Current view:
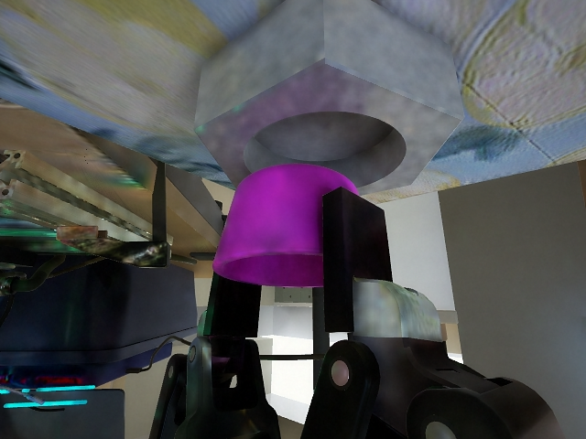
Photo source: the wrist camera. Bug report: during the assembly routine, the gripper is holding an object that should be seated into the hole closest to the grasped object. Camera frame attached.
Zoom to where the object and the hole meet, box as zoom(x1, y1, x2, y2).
zoom(110, 0, 460, 350)
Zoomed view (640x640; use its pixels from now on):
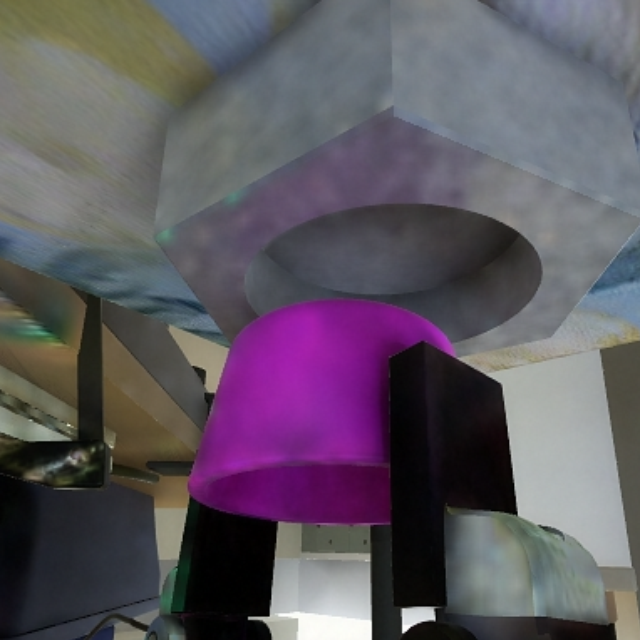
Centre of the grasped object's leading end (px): (341, 352)
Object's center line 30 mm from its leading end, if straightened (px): (340, 484)
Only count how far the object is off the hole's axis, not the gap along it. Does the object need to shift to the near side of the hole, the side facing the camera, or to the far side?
near
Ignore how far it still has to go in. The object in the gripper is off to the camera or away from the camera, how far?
Away from the camera, 12 mm.
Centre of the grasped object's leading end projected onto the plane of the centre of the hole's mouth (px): (341, 324)
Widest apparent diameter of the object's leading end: 209 px
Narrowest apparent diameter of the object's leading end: 101 px
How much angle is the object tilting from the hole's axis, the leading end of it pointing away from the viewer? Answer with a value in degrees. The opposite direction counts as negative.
6
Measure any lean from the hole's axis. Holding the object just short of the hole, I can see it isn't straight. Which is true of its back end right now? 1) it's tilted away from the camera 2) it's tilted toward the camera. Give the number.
2
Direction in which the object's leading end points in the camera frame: [0.02, -0.92, 0.39]
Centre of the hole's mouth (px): (388, 298)
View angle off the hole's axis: 62°
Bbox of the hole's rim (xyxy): [244, 204, 542, 352]
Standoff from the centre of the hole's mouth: 7 mm
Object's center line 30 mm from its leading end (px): (340, 481)
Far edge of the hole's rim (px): (383, 352)
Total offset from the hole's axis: 16 mm
